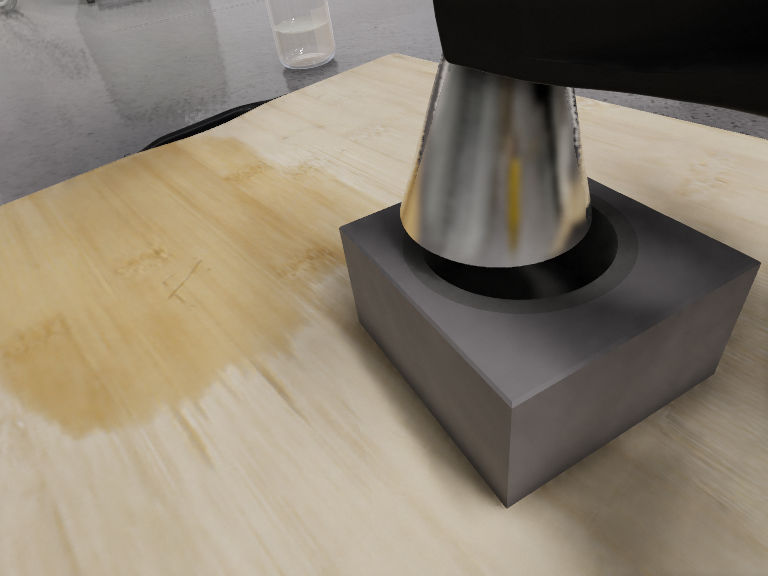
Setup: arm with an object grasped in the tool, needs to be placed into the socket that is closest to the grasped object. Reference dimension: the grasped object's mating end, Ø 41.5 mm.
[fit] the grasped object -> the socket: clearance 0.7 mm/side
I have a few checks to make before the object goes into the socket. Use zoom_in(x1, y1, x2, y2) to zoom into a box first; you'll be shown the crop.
zoom_in(290, 30, 670, 410)
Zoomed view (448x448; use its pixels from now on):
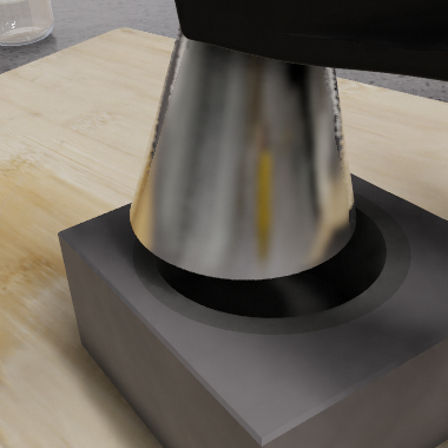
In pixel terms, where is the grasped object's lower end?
(239, 210)
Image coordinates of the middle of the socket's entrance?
(265, 242)
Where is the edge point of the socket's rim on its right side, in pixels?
(385, 243)
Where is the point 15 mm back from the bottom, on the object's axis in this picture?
(244, 136)
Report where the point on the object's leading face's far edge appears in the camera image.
(242, 155)
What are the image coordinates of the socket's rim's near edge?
(265, 318)
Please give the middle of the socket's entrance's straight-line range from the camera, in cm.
12.2 cm
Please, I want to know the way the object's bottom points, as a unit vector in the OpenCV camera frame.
[0.08, 0.74, 0.67]
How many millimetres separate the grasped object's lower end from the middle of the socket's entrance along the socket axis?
5.9 mm
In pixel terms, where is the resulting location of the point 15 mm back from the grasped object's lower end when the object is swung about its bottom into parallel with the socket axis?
(240, 136)
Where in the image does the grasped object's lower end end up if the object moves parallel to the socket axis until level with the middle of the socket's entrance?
(239, 236)
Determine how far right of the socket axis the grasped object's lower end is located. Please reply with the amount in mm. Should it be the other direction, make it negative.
-4.9
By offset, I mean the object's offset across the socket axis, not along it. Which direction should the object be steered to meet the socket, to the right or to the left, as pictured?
It should be steered to the right.
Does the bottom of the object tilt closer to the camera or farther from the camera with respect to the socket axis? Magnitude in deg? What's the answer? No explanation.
1° farther
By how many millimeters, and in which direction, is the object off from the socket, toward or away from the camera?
2.2 mm away from the camera
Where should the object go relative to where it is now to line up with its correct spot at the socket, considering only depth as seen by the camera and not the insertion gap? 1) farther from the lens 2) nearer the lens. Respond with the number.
2
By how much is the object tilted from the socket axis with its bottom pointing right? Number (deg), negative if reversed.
-3
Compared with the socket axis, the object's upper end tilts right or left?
Right
